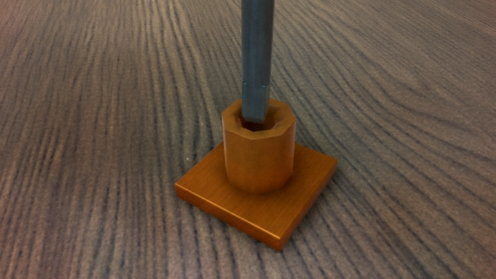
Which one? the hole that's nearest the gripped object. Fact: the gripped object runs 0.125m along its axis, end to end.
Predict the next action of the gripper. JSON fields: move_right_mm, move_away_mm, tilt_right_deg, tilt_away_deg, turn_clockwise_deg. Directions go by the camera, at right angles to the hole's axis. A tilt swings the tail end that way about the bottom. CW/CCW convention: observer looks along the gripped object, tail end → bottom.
{"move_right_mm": 0.9, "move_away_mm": 5.6, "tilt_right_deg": -1, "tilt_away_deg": 0, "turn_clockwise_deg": 0}
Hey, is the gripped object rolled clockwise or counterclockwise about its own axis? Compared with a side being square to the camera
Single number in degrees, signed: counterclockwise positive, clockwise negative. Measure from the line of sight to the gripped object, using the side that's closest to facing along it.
-13
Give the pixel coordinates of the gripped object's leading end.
[255, 117]
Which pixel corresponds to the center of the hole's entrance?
[258, 115]
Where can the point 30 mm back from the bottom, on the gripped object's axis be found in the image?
[257, 38]
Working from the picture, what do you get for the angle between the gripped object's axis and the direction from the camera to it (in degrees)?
54°
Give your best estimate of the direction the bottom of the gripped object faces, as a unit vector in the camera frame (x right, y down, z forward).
[0.00, 0.77, 0.64]
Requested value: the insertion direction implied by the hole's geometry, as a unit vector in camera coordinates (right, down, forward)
[0.02, 0.77, 0.63]
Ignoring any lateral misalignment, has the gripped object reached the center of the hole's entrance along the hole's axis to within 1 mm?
No
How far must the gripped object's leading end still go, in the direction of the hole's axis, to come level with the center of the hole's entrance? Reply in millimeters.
3.2 mm
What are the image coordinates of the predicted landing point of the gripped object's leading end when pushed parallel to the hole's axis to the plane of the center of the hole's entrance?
[255, 125]
